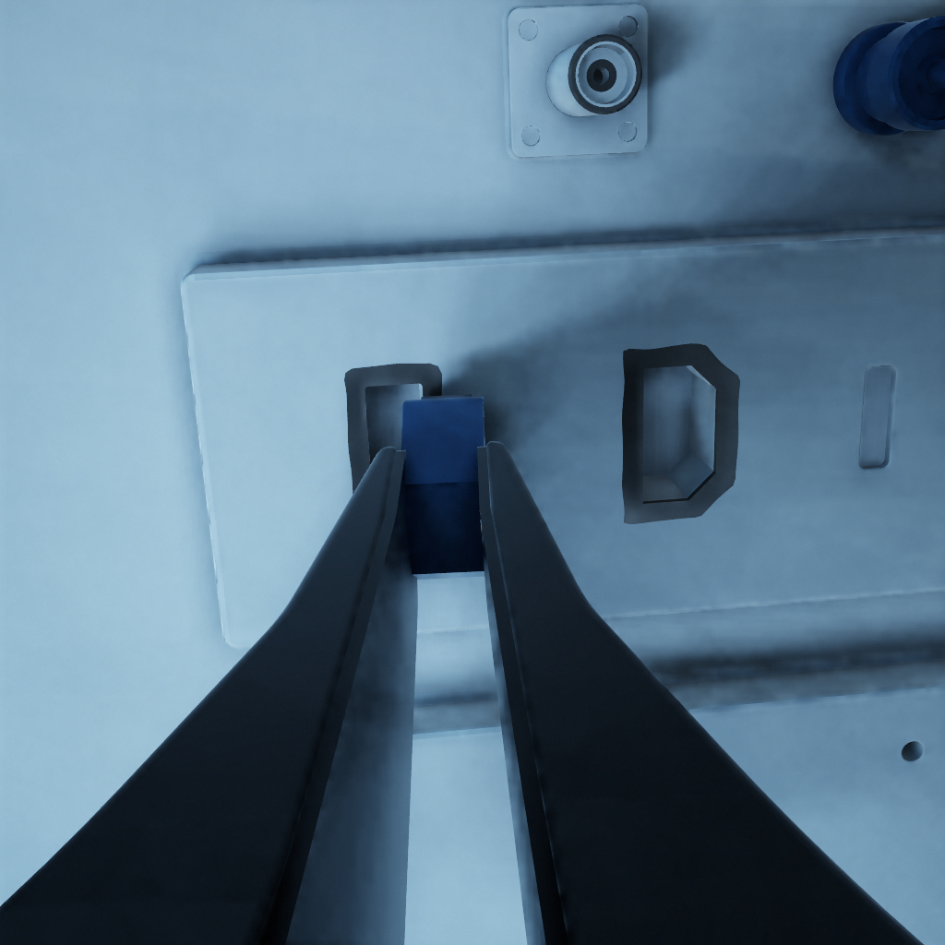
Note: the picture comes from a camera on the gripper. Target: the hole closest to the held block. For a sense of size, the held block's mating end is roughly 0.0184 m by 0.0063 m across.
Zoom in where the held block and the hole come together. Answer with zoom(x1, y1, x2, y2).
zoom(290, 300, 600, 610)
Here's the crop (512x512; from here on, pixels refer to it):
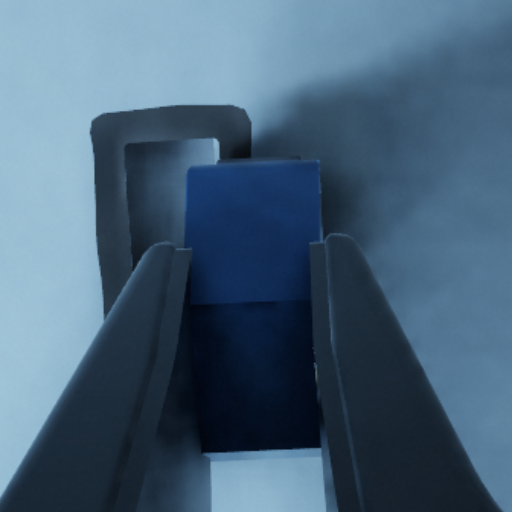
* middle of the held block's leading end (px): (265, 275)
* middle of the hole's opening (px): (178, 261)
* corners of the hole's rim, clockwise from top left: (122, 142), (220, 136), (232, 374), (138, 381)
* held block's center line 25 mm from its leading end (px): (256, 369)
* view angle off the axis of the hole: 16 degrees
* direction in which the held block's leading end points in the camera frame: [0.00, -0.24, 0.97]
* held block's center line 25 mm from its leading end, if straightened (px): (297, 389)
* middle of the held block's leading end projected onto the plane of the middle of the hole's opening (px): (262, 264)
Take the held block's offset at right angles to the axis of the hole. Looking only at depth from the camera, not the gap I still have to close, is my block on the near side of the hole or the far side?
It's on the far side.
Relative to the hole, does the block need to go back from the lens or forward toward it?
Forward toward the lens, 1.7 mm.
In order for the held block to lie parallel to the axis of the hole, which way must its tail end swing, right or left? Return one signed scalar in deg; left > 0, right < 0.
-5
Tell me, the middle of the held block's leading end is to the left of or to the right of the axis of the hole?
right
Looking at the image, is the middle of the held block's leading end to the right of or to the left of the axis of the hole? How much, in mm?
right, 6.3 mm
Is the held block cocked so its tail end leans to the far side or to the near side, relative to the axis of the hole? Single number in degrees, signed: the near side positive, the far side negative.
4
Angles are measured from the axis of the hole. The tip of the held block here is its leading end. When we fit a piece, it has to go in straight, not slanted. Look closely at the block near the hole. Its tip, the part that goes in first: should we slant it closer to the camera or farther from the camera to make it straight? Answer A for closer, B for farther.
A
